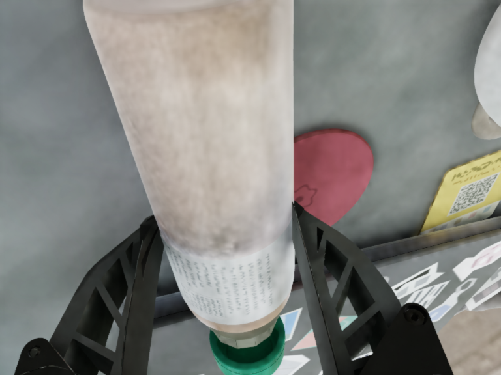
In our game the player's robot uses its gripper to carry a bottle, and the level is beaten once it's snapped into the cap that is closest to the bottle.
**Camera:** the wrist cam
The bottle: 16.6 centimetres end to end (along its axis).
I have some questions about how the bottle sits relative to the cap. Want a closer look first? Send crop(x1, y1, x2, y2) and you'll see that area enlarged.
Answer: crop(120, 65, 430, 375)
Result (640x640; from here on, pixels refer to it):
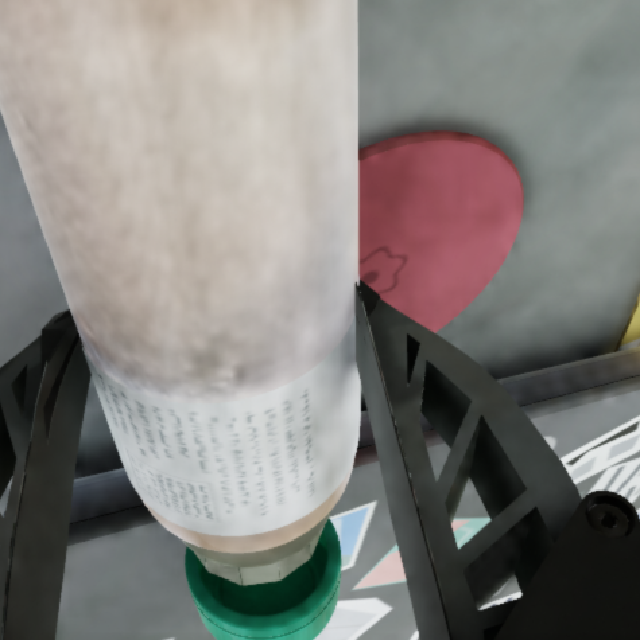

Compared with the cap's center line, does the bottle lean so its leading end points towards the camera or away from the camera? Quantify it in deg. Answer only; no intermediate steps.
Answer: 3 deg away

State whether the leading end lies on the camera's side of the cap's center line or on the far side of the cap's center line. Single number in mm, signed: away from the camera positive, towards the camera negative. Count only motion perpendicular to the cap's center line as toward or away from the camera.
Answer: 2.9

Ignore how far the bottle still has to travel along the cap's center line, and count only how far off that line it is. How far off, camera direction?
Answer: 2.9 mm too far from the camera.

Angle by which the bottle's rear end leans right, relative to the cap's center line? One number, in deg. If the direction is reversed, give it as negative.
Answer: 0

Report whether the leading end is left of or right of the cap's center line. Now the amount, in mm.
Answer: 0.5 mm left
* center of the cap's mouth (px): (262,552)
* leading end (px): (255,519)
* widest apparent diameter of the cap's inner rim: 132 px
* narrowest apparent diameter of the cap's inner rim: 119 px
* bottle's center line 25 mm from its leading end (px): (245,464)
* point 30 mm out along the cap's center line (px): (251,485)
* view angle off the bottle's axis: 30 deg
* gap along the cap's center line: 11.4 mm
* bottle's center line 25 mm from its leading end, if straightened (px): (245,459)
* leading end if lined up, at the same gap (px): (258,528)
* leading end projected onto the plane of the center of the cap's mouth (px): (258,543)
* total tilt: 3 deg
